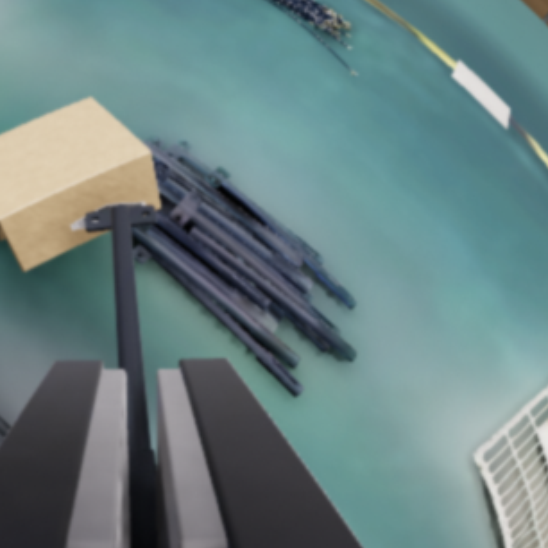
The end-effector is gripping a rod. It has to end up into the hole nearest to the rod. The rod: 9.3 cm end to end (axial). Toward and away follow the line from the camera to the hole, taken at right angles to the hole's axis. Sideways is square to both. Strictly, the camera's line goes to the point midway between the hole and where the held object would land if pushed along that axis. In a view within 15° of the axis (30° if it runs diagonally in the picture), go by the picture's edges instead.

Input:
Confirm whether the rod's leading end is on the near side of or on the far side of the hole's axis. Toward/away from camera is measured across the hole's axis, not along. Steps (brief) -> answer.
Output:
Leading end at (119, 209), hole at (108, 214)
Gap along the axis ≈ 9.2 mm
Pushed straight in, it lands at (106, 191)
Its miss has a component of 19.3 px to the near side
Scale that way ≈ 2.73 px/mm
Offset = 19.3 / 2.73 = 7.1 mm
=> near side
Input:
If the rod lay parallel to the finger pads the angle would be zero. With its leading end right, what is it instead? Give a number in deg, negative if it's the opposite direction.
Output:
-3
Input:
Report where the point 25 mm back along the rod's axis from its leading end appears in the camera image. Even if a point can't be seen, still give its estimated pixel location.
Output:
(124, 273)
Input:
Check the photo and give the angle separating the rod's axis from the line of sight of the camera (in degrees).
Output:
35
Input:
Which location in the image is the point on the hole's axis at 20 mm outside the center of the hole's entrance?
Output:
(138, 254)
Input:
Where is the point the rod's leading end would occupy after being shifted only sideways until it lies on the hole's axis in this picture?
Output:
(121, 231)
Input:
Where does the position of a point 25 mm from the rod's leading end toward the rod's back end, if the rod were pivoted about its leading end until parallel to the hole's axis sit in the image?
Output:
(163, 266)
